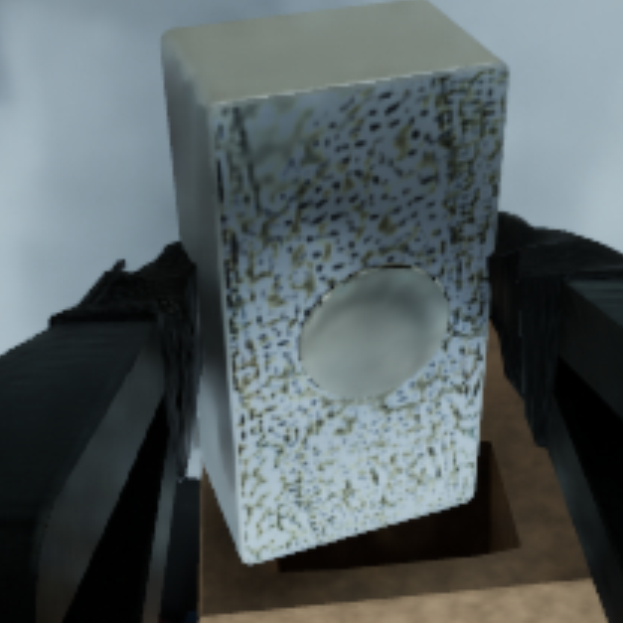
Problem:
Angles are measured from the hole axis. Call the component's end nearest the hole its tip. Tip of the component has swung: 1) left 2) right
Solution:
1

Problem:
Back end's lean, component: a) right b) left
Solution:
a

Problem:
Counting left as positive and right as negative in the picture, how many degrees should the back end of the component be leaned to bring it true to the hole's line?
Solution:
4°

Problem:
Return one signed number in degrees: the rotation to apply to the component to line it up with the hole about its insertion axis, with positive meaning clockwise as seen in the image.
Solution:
16

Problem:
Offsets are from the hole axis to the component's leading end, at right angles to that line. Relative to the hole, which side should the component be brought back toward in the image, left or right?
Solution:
Right

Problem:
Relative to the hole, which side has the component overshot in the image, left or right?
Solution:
Left

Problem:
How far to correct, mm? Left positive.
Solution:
-7.2 mm

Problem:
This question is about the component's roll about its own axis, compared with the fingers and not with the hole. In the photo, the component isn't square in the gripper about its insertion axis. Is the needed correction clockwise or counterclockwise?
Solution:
Clockwise
